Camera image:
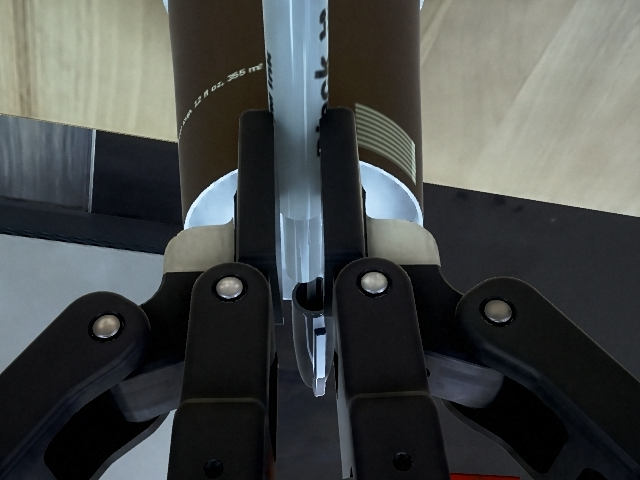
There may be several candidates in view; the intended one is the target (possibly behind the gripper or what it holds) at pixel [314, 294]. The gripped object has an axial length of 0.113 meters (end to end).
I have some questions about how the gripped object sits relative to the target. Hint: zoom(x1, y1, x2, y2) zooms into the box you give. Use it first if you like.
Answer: zoom(220, 170, 430, 380)
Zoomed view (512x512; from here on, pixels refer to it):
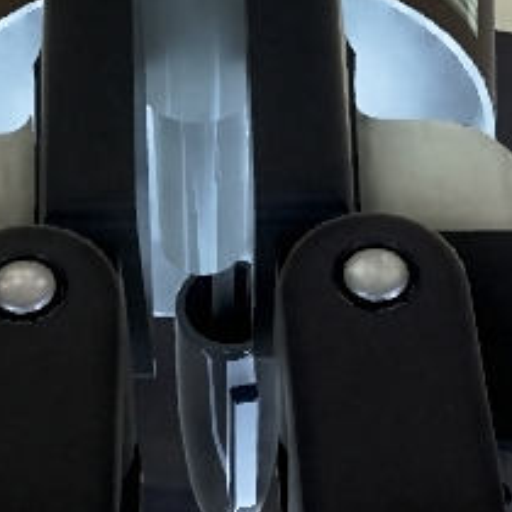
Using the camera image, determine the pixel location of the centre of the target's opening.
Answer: [230, 304]
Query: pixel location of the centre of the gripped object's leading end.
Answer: [202, 238]
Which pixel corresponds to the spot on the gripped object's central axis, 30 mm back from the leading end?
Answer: [197, 48]
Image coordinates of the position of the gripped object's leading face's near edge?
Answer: [203, 275]
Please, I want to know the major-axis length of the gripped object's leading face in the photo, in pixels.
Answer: 87 px
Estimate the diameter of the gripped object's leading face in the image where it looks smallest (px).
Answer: 71 px
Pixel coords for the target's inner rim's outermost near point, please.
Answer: [231, 344]
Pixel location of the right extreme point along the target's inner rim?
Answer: [278, 303]
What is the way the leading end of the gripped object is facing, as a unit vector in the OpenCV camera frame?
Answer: [0.00, 0.60, 0.80]
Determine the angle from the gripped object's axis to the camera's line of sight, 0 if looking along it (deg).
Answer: 34.8°
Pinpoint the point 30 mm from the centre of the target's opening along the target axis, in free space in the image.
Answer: [231, 134]
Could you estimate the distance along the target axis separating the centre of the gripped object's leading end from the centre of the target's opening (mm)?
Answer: 15 mm
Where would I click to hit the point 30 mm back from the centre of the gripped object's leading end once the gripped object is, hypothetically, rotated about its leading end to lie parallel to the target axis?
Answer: [199, 47]
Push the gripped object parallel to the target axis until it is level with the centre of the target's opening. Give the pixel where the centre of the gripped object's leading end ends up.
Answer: [204, 316]
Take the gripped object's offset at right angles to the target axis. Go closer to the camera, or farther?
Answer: Farther.
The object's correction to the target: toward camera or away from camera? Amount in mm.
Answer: Away from camera, 2 mm.
